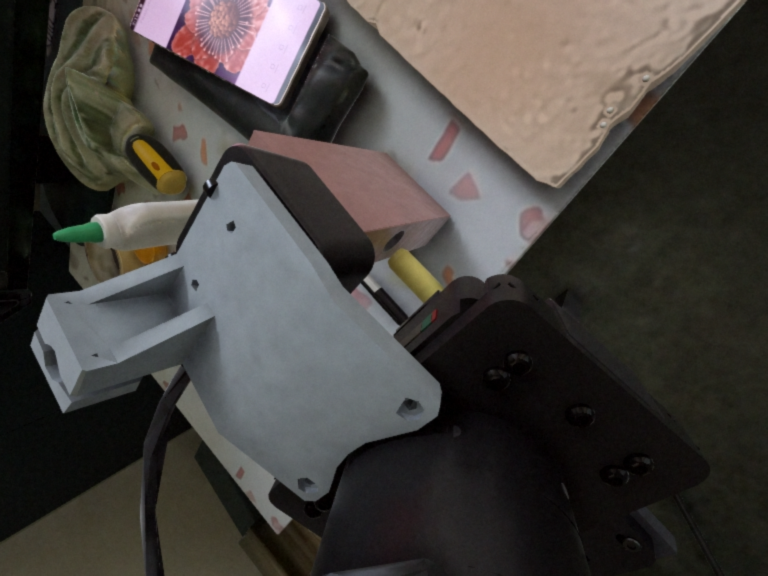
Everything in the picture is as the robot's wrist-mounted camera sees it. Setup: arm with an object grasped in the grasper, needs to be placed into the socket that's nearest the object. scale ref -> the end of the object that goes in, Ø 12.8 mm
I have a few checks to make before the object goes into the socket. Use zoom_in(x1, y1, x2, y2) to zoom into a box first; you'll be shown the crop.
zoom_in(340, 220, 440, 320)
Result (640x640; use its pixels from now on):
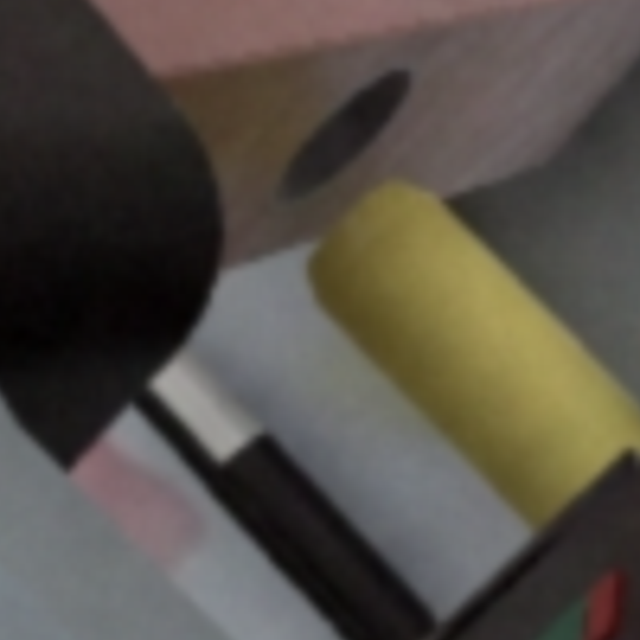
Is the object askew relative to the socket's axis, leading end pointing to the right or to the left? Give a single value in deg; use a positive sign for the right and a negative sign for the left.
0
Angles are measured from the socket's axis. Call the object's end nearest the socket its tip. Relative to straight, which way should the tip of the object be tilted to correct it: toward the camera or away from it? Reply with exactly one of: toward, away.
away
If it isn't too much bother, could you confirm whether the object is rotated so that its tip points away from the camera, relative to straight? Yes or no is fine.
No
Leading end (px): [349, 224]
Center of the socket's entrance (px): [344, 136]
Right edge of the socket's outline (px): [410, 72]
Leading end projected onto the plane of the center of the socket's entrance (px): [309, 182]
